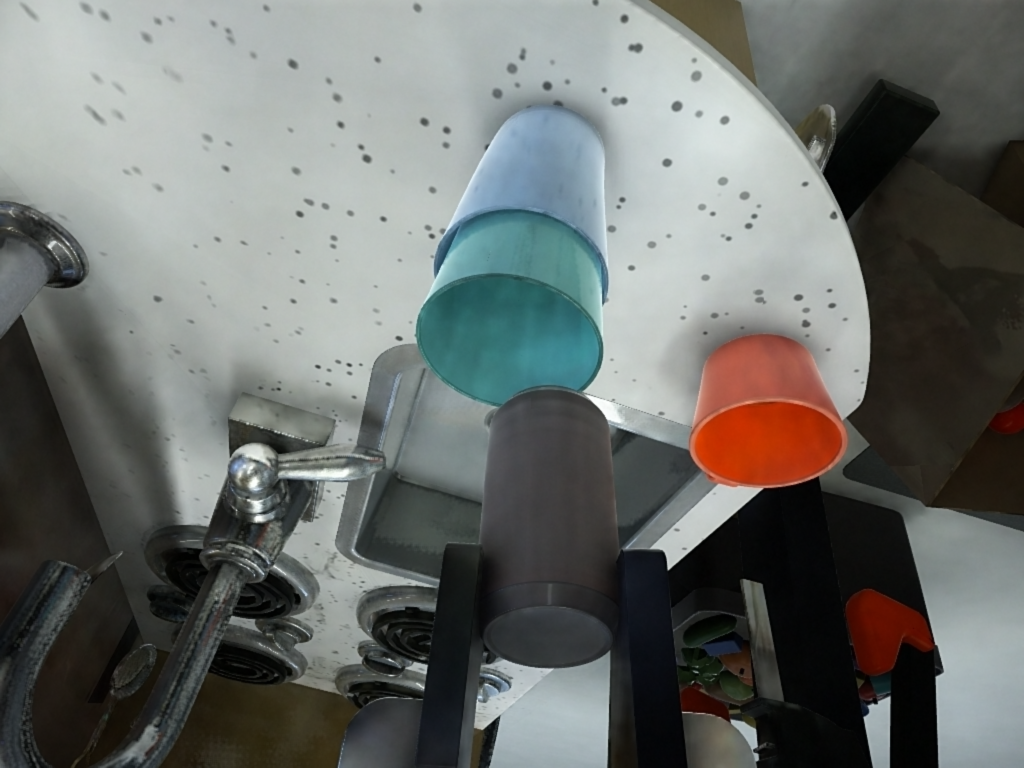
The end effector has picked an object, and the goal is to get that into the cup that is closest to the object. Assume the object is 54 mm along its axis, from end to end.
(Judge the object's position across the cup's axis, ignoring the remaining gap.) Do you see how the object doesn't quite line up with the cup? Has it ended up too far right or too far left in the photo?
It's ended up too far right.
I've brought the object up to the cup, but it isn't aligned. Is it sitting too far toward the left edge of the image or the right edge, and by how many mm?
The right edge, 13.0 mm
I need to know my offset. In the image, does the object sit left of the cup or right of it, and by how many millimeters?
Right of it, 13.0 mm
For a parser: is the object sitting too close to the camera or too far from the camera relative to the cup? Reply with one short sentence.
It is too far from the camera.
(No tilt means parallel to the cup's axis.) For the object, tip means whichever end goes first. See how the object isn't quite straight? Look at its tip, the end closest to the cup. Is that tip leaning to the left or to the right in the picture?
Left
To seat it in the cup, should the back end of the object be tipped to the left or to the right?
left
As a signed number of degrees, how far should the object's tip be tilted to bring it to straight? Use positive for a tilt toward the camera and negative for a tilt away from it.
+6.3°
